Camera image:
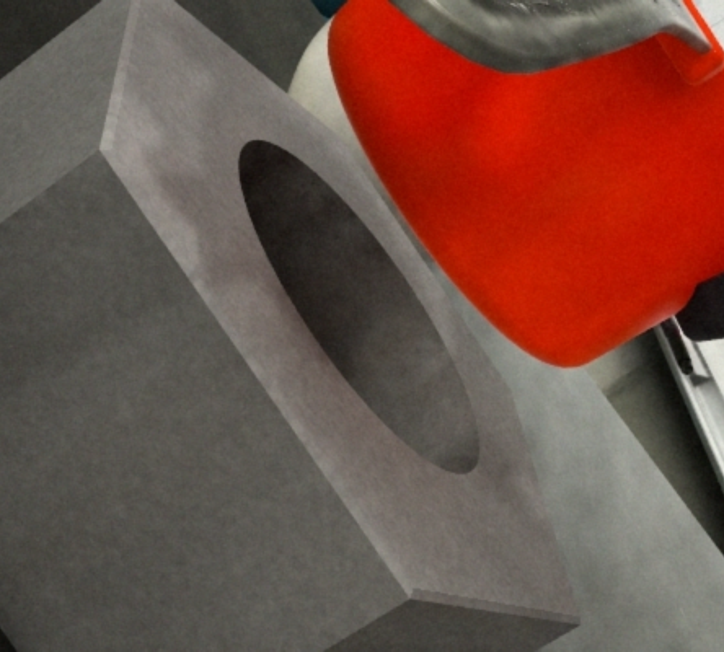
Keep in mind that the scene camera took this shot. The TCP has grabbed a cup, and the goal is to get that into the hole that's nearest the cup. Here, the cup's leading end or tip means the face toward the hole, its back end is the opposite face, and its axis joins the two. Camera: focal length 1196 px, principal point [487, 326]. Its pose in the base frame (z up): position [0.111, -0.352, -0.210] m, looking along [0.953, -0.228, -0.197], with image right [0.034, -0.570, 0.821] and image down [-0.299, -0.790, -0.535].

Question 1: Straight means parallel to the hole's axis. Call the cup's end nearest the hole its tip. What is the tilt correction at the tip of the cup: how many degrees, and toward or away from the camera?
4° toward the camera
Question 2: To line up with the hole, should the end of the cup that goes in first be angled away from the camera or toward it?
toward
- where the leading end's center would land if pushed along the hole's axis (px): [315, 292]
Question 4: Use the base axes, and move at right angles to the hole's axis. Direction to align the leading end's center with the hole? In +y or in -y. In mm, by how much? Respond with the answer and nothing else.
-y, 7.5 mm
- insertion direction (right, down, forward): [-0.82, 0.54, 0.20]
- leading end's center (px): [453, 197]
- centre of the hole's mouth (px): [367, 304]
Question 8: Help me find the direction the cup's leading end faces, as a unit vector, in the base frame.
[0.08, -0.02, -1.00]
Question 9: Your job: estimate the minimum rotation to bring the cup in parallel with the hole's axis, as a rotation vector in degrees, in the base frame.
[1, 4, 0]
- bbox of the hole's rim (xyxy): [238, 139, 479, 473]
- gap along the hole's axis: 21.0 mm
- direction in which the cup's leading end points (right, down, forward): [-0.81, 0.53, 0.27]
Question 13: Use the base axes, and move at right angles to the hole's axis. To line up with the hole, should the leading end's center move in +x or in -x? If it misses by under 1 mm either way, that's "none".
+x
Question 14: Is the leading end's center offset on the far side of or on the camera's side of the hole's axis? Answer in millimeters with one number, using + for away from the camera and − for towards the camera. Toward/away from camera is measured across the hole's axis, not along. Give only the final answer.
-16.8
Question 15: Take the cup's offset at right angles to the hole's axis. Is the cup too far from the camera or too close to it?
Too close to the camera, by 16.8 mm.
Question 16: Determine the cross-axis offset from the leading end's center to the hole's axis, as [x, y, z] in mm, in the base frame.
[15.8, -7.5, 0.0]
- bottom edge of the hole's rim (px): [477, 463]
